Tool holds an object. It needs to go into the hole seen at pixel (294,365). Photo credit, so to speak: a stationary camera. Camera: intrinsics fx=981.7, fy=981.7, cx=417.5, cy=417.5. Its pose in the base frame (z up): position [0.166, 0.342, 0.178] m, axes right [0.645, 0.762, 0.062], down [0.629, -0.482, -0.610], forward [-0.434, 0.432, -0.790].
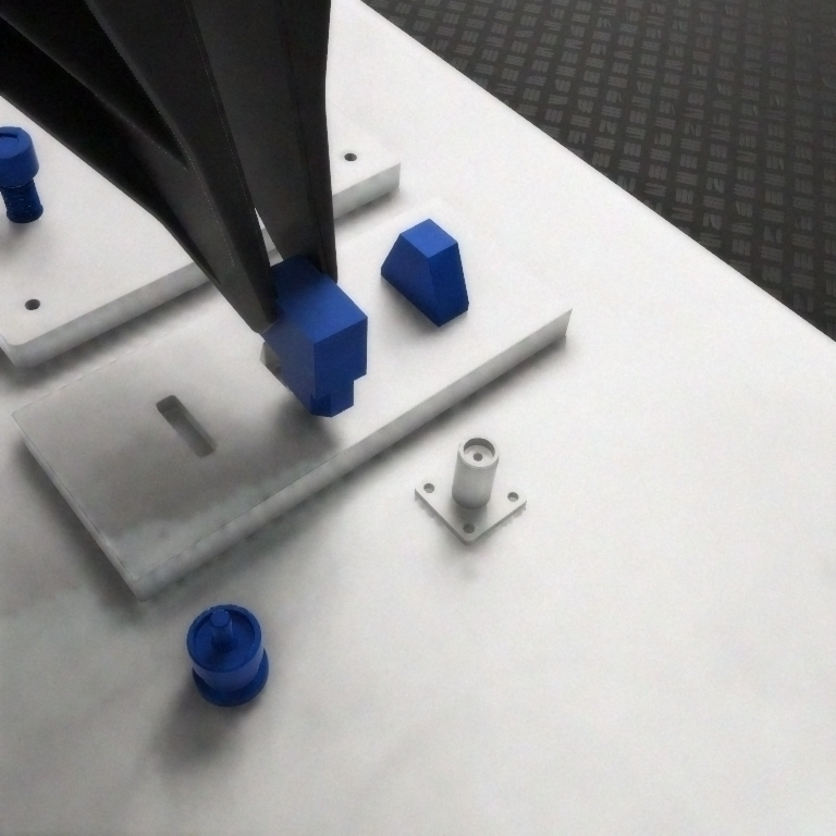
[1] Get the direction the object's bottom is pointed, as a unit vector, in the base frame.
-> [0.01, 0.00, -1.00]
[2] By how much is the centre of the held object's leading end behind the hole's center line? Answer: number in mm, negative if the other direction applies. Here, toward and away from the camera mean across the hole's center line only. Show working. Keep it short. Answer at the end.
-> Bottom at [313, 387], hole at [294, 365]
Gap along the axis ≈ 6.0 mm
Pushed straight in, it lands at [314, 405]
Its miss has a component of 41.6 px toward the viewer
Scale that way ≈ 3.61 px/mm
Offset = 41.6 / 3.61 = 11.5 mm
Answer: -11.5
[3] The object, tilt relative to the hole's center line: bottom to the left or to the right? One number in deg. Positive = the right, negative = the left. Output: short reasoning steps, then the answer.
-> Bottom at [313, 387]
20 mm back along its center line: [310, 320]
If it were straight, that would be at [311, 321]
The difference has a component of 0.7 px to the left
At about 5.3 px/mm, that's 0.7 / 5.3 = 0.1 mm
Its upper end leans asin(0.1 / 20) = 0° that way
Answer: 0
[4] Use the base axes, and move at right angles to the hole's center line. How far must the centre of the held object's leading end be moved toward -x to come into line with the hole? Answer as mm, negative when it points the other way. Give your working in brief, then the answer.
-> Move to the right ≈ -3.9 mm, along [0.56, 0.83, 0.00]
Move away from the viewer ≈ 11.5 mm, along [-0.83, 0.56, 0.00]
x: -3.9 × 0.56 + 11.5 × -0.83 = -11.7 mm
Answer: 11.7
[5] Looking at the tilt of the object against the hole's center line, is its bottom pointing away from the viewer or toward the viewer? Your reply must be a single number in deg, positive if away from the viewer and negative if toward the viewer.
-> 0
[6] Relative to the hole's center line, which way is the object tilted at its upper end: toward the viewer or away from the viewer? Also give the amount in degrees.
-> 0°
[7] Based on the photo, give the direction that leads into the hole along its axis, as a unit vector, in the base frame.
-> [0.00, 0.00, -1.00]
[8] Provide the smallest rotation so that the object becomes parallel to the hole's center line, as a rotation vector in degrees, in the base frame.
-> [0, 0, 0]
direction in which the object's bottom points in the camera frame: [-0.06, 0.61, 0.79]
